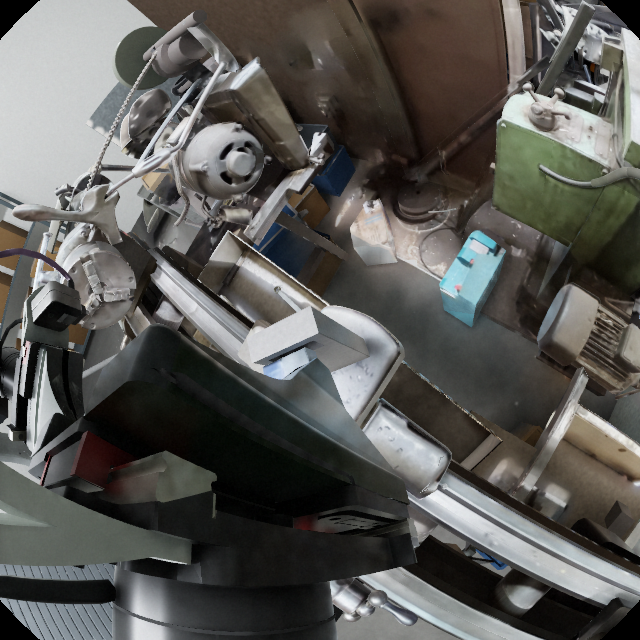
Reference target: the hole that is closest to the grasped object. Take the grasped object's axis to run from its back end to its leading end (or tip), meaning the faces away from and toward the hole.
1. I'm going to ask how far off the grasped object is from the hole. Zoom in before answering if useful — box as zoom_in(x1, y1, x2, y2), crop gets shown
zoom_in(220, 300, 340, 420)
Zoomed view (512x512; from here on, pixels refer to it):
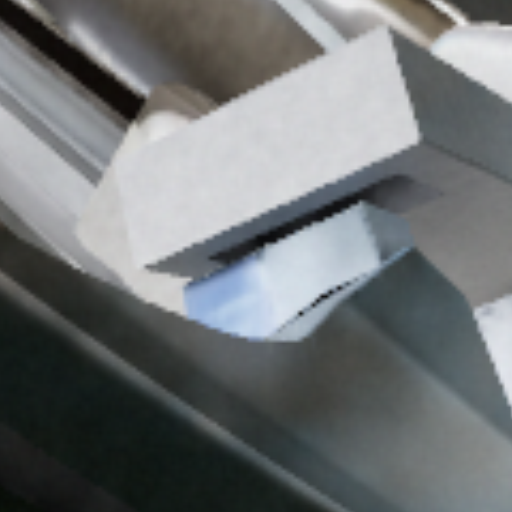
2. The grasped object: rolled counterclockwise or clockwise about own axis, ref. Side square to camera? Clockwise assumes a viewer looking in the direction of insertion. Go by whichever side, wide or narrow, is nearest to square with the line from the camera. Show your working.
Across its leading end, its midline runs from [206, 291] to [386, 210]
Square to the camera, that would run from [187, 280] to [398, 224]
So it's rolled about 27° counterclockwise
So: counterclockwise
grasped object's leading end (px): [293, 252]
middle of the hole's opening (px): [326, 226]
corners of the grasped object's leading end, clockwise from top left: [176, 284], [361, 199], [410, 220], [234, 298]
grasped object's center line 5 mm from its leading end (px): [302, 288]
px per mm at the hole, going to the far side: 2.3
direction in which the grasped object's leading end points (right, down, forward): [-0.28, -0.86, 0.41]
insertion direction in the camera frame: [-0.27, -0.88, 0.39]
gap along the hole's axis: 2.8 mm
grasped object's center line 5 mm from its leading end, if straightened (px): [302, 288]
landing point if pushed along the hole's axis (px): [288, 233]
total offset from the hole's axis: 5.3 mm
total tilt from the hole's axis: 2°
